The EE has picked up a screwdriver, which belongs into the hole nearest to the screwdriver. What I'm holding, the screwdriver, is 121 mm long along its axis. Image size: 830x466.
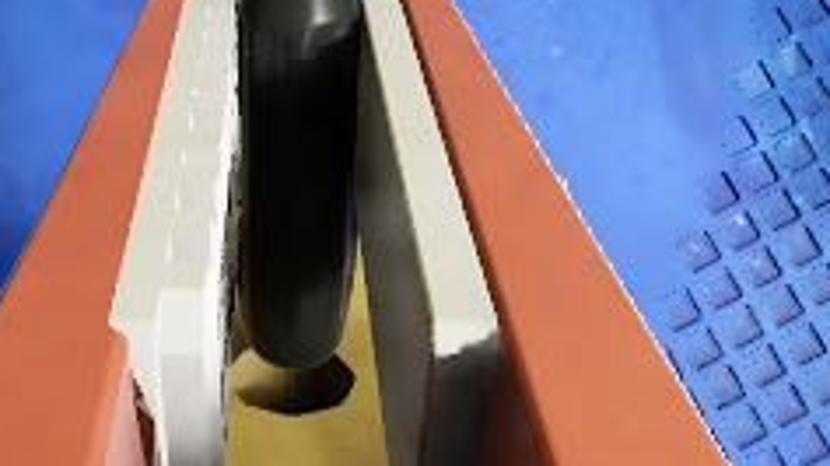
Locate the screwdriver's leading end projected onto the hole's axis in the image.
(291, 357)

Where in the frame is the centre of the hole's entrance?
(290, 376)

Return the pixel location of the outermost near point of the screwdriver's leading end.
(292, 379)

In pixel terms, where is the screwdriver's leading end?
(293, 344)

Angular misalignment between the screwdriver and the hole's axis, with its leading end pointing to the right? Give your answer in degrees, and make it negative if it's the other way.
1

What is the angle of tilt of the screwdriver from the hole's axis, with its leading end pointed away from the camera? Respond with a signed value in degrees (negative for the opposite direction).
14

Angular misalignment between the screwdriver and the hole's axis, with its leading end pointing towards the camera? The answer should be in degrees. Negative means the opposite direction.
-14

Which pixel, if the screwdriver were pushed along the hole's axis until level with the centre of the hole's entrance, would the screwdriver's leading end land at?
(293, 362)

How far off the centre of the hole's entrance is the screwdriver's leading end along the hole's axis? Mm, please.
2.1 mm

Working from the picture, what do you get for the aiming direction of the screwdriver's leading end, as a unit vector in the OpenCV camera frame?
[0.00, 0.87, 0.49]

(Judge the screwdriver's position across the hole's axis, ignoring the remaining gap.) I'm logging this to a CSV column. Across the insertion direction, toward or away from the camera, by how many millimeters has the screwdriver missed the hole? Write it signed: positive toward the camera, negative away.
-2.6
